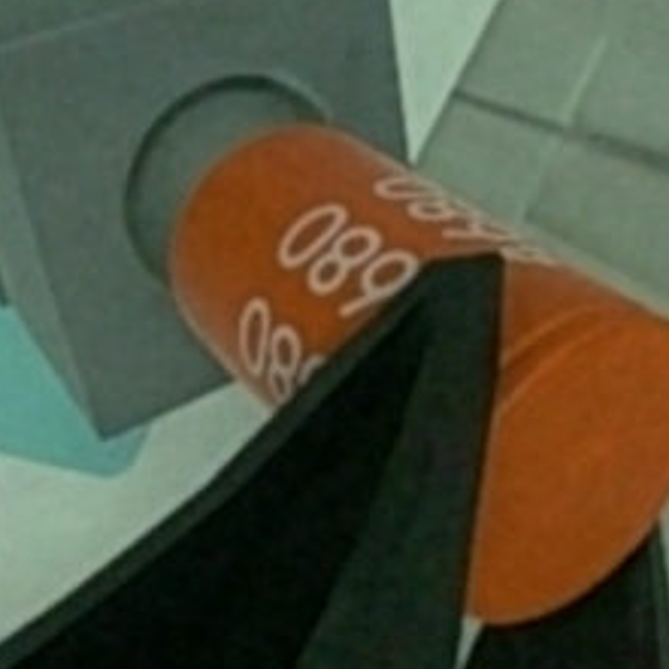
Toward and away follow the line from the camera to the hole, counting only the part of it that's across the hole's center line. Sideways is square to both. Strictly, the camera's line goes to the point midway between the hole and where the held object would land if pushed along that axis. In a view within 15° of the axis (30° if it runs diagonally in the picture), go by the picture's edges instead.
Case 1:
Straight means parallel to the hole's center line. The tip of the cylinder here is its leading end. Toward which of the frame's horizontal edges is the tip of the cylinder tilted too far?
Toward the top edge
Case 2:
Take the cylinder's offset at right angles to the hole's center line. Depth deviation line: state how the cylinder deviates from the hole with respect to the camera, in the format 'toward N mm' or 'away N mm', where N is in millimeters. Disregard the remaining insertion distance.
toward 6 mm
